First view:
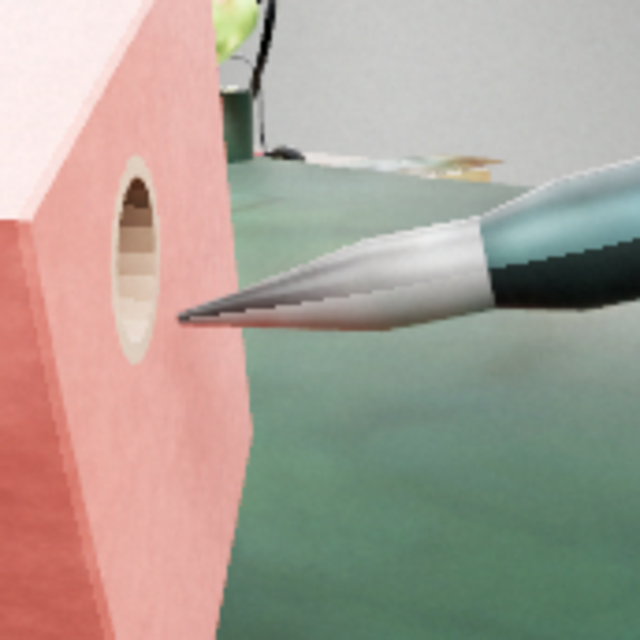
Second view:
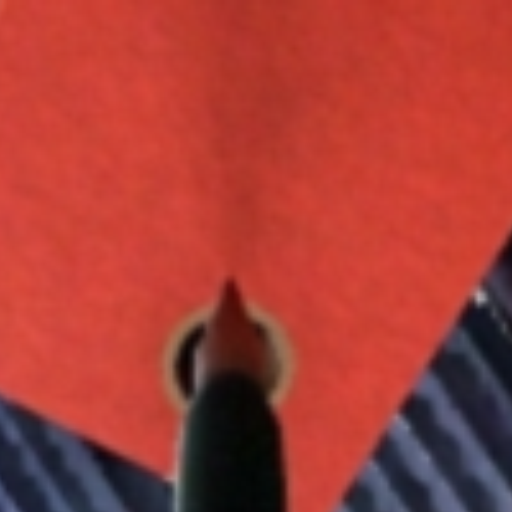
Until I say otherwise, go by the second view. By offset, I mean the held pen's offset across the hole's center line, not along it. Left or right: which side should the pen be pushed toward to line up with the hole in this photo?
left
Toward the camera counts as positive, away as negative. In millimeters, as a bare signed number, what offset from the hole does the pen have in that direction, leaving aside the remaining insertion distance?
8.9
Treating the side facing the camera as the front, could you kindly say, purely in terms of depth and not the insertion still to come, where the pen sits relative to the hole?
In front of it
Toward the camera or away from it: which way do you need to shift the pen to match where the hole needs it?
Away
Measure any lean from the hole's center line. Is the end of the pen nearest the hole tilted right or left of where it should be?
right
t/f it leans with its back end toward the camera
false
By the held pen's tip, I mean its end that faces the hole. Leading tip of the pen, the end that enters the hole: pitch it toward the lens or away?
Away
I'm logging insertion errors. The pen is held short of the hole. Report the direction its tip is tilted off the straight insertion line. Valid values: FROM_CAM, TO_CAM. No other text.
TO_CAM
